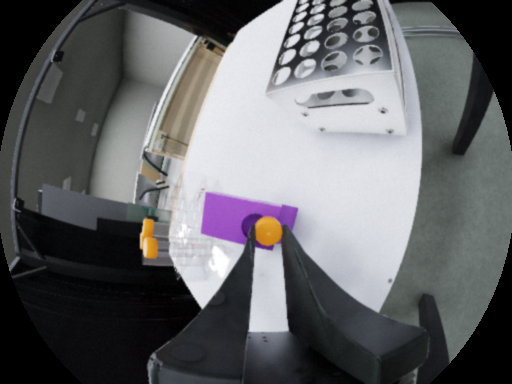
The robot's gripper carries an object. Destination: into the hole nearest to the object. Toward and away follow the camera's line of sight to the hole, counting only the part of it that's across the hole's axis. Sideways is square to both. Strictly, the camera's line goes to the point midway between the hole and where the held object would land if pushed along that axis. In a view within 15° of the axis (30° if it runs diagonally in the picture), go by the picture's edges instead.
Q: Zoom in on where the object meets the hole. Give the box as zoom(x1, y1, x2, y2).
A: zoom(210, 170, 310, 270)
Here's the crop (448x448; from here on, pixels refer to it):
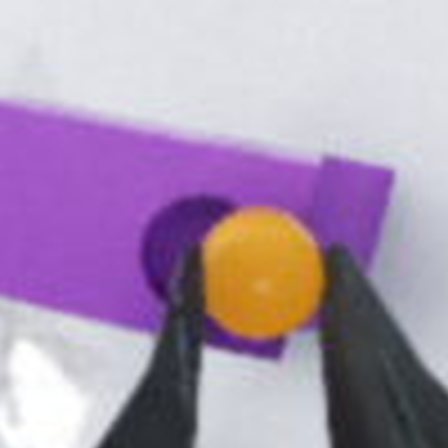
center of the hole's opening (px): [203, 257]
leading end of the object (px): [258, 263]
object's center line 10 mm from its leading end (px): [262, 282]
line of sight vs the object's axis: 19 deg
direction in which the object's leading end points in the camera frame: [0.01, -0.12, 0.99]
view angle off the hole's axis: 17 deg
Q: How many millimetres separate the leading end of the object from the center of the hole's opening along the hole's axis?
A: Hard to tell from this far: roughly 0 to 8 mm. A closer look would help.
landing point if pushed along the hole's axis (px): [260, 258]
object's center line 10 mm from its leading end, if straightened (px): [252, 278]
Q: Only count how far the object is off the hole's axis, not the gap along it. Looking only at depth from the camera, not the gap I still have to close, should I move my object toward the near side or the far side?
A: Toward the far side.
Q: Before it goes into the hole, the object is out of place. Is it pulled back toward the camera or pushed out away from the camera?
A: Pulled back
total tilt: 10 deg
